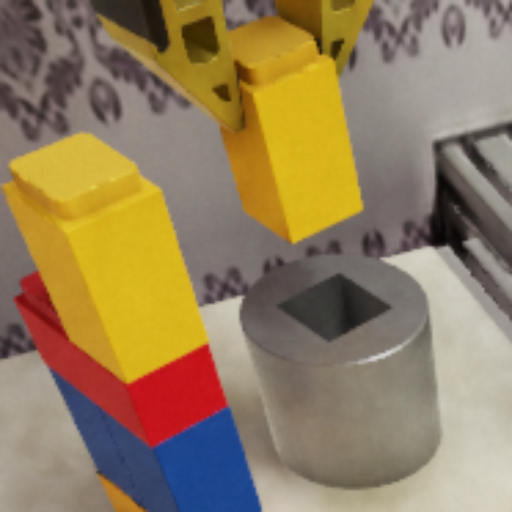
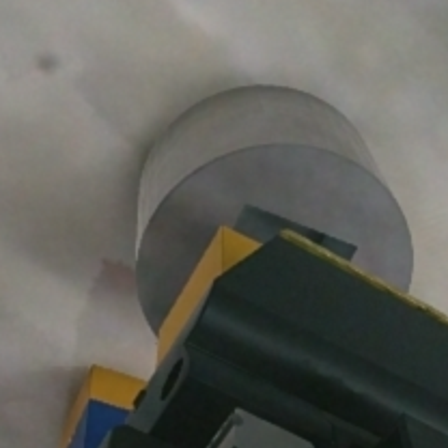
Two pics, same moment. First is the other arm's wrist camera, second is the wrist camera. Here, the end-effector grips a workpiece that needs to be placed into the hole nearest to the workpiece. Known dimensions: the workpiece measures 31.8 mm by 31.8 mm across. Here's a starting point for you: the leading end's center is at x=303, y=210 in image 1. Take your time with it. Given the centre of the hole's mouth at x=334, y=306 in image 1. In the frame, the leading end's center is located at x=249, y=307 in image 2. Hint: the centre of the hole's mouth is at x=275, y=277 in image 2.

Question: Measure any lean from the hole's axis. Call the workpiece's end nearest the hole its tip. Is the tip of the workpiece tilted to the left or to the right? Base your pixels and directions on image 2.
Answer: The tip is tilted to the right.
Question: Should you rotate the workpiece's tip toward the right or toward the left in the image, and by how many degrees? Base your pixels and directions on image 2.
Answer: Toward the left, 3.4°
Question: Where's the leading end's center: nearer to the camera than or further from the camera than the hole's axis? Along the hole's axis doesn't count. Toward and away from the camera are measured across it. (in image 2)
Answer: nearer
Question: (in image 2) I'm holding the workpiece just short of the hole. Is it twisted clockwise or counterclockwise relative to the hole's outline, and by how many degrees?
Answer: Clockwise, 4.5 degrees.
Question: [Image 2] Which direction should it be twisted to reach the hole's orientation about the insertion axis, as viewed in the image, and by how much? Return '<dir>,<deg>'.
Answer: counterclockwise,4.5
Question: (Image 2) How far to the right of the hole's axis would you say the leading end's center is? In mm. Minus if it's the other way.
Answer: -8
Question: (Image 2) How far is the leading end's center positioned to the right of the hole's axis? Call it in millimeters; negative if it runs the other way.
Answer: -8
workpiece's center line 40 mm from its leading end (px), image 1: x=264, y=53
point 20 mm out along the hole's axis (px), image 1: x=322, y=243
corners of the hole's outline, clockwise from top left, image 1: x=275, y=305, x=339, y=272, x=393, y=307, x=329, y=342
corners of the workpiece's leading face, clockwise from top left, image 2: x=221, y=224, x=343, y=283, x=274, y=382, x=158, y=331
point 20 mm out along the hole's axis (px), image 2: x=284, y=316
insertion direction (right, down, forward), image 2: [-0.08, -0.52, 0.85]
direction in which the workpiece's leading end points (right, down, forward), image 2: [-0.02, -0.53, 0.85]
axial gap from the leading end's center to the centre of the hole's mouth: 25 mm
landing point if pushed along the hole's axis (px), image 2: x=241, y=257
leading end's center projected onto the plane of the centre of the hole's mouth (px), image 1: x=320, y=292
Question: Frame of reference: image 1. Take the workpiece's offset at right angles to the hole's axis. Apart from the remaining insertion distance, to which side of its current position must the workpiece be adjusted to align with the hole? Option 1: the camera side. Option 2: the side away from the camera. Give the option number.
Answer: 1
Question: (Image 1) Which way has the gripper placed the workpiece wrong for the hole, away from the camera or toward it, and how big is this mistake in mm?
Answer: Away from the camera, 10 mm.
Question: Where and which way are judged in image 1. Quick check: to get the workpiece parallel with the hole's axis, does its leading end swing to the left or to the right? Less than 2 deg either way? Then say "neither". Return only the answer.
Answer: left
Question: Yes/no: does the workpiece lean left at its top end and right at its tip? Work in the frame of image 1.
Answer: yes
